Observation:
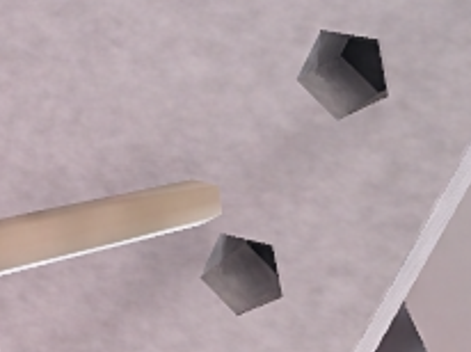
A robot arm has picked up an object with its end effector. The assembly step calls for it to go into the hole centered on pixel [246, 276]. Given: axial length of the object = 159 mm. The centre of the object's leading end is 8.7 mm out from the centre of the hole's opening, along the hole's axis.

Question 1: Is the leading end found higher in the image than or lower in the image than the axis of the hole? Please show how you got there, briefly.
Leading end at [210, 201], hole at [246, 276]
Gap along the axis ≈ 8.7 mm
Pushed straight in, it lands at [242, 180]
Its miss has a component of 93.8 px up in the image
Scale that way ≈ 9.04 px/mm
Offset = 93.8 / 9.04 = 10.4 mm
Final answer: higher
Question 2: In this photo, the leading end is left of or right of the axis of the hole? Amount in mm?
1.3 mm left
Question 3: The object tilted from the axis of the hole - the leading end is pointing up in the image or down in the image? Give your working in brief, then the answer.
Leading end at [210, 201]
30 mm back along its center line: [56, 237]
If it were straight, that would be at [79, 286]
The difference has a component of 42.8 px up in the image
At about 10.82 px/mm, that's 42.8 / 10.82 = 4.0 mm
Its rear end leans asin(4.0 / 30) = 8° that way, so its leading end points down in the image
Final answer: down
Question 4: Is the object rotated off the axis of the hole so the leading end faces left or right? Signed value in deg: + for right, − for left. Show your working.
Leading end at [210, 201]
30 mm back along its center line: [56, 237]
If it were straight, that would be at [79, 286]
The difference has a component of 27.9 px left
At about 10.55 px/mm, that's 27.9 / 10.55 = 2.6 mm
Its rear end leans asin(2.6 / 30) = 5° that way, so its leading end points right
Final answer: +5
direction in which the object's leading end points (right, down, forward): [0.61, -0.15, 0.78]
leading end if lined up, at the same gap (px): [215, 300]
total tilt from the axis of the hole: 9 degrees
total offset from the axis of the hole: 10.4 mm
